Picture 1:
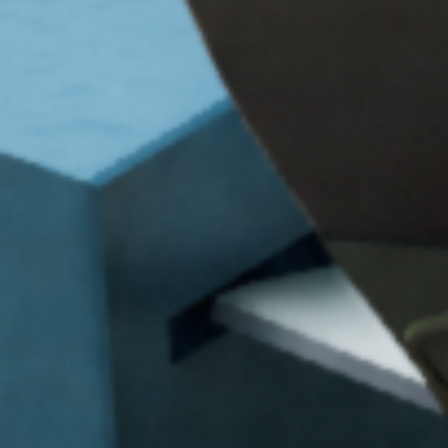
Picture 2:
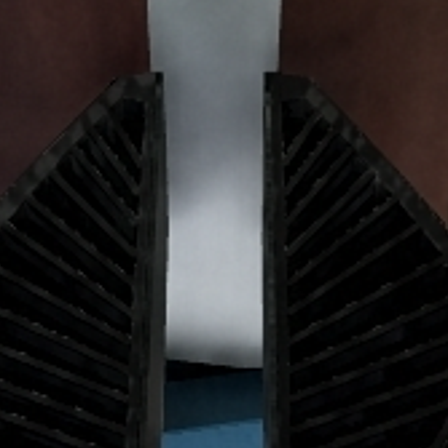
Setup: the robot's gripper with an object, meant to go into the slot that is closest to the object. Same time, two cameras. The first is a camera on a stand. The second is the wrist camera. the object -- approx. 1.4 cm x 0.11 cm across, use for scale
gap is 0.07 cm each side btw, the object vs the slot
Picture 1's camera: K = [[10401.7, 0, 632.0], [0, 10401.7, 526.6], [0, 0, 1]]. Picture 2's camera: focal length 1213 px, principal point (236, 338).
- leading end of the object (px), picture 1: (308, 280)
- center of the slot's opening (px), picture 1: (276, 277)
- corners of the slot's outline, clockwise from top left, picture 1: (167, 319), (379, 189), (382, 235), (171, 366)
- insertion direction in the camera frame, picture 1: [-0.78, -0.29, 0.55]
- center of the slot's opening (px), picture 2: (216, 369)
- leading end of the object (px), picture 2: (215, 362)
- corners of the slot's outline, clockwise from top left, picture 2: (161, 369), (268, 355), (270, 368), (163, 382)
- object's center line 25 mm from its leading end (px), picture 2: (215, 234)
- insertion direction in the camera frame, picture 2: [0.06, 0.66, 0.75]
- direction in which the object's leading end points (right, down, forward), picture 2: [-0.01, 0.66, 0.75]
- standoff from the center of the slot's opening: 0.0020 m
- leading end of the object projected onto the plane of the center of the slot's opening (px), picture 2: (216, 371)
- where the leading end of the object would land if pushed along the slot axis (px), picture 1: (276, 268)
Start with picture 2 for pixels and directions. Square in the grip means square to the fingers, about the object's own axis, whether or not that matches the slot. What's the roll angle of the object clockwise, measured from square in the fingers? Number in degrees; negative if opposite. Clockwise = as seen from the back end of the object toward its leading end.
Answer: 5.8
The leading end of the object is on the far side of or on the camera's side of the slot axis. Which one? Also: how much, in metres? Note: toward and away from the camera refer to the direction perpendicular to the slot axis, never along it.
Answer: 0.0004 m to the camera's side
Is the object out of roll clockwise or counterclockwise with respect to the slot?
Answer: clockwise
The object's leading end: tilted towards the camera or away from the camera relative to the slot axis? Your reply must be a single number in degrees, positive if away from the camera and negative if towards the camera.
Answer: 0.6
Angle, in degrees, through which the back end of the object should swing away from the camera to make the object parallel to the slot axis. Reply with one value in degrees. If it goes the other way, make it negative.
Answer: 0.6
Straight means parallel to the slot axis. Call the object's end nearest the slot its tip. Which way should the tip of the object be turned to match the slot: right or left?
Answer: Right
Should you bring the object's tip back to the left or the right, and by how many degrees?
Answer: The right, 4.0°
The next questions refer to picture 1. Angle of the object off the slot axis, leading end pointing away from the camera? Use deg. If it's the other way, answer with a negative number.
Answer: 3.7
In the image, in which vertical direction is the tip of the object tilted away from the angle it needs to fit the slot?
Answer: Up
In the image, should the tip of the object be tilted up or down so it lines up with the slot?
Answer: down
